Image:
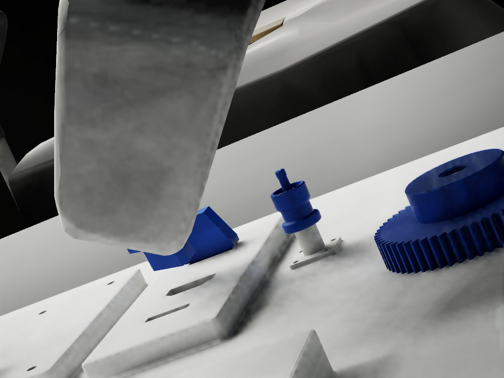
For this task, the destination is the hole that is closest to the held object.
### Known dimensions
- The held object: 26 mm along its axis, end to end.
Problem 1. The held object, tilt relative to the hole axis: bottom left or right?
right

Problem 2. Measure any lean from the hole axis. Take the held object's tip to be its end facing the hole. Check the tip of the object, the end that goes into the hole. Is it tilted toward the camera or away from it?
Away from it

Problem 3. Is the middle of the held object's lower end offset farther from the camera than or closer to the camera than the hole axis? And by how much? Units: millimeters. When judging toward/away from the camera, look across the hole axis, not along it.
7 mm farther

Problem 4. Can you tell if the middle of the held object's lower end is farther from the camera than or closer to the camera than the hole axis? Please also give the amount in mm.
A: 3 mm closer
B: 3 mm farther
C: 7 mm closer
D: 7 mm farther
D

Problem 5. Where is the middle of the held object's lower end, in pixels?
(172, 261)

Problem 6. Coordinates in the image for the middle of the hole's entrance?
(190, 285)

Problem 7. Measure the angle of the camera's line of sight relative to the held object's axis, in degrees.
65

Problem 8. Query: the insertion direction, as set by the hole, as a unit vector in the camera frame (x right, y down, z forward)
[0.40, 0.90, 0.16]

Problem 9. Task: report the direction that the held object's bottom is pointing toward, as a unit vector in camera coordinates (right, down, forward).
[0.42, 0.81, 0.41]

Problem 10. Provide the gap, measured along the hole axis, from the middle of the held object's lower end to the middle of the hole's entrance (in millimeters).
9

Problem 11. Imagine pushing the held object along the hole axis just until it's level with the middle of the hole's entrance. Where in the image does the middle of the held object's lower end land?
(182, 284)

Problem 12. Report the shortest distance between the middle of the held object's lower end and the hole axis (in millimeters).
7
